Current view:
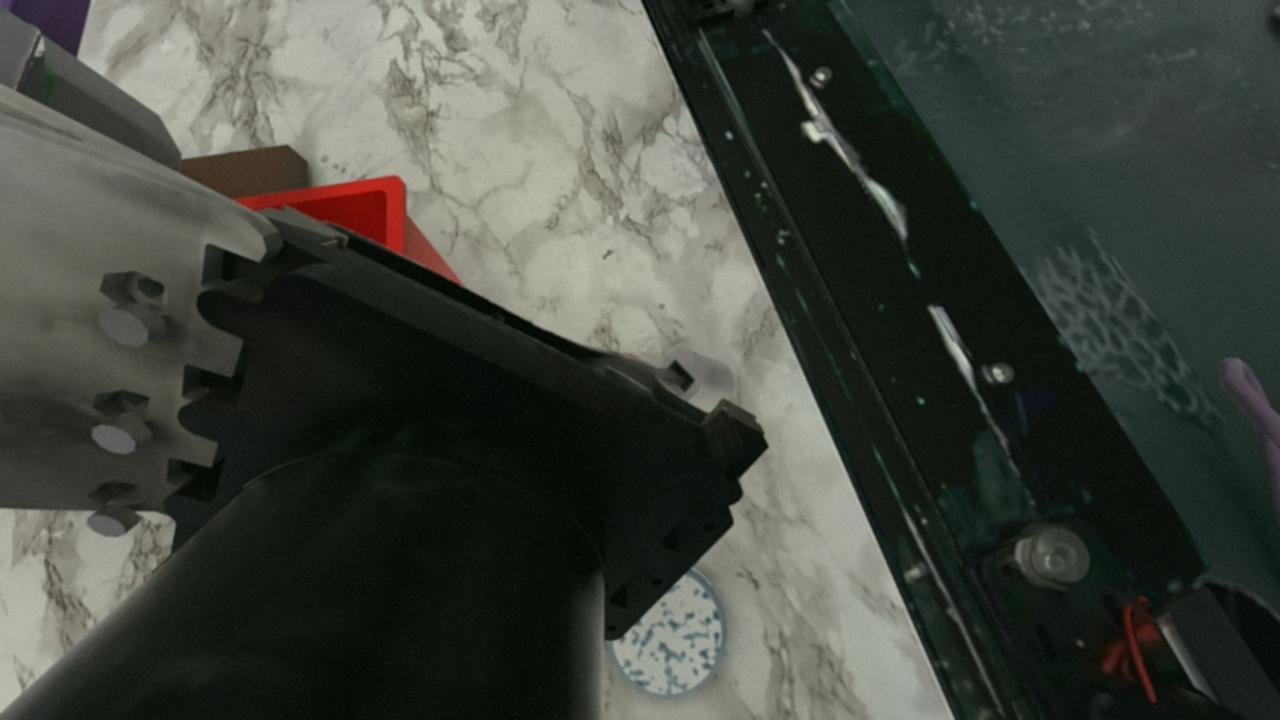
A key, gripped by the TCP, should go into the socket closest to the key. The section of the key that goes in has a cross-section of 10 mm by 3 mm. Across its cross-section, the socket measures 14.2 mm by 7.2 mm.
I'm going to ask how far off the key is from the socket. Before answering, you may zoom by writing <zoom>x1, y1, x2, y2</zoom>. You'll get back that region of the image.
<zoom>630, 330, 730, 430</zoom>
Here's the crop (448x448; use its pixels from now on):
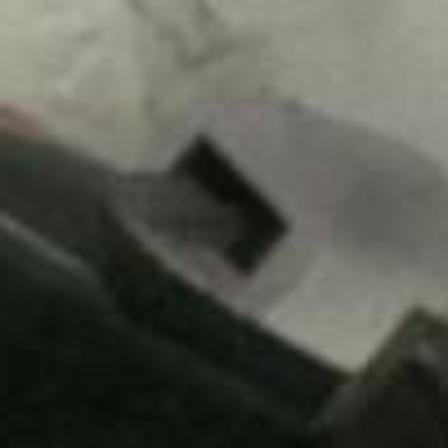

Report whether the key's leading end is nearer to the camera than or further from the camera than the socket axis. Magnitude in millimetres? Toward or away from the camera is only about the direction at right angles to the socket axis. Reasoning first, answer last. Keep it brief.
Leading end at (213, 209), socket at (223, 204)
Gap along the axis ≈ 1.5 mm
Pushed straight in, it lands at (220, 210)
Its miss has a component of 1.3 px further from the camera
Scale that way ≈ 7.62 px/mm
Offset = 1.3 / 7.62 = 0.2 mm
So: further, 0.2 mm

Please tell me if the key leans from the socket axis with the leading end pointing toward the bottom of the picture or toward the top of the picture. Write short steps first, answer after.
Leading end at (213, 209)
10 mm back along its center line: (166, 209)
If it were straight, that would be at (166, 197)
The difference has a component of 12.2 px toward the bottom of the picture
At about 9.27 px/mm, that's 12.2 / 9.27 = 1.3 mm
Its tail end leans asin(1.3 / 10) = 7° that way, so its leading end points toward the top of the picture
So: up
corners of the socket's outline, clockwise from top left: (205, 140), (282, 222), (242, 270), (166, 187)
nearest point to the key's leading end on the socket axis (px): (216, 202)
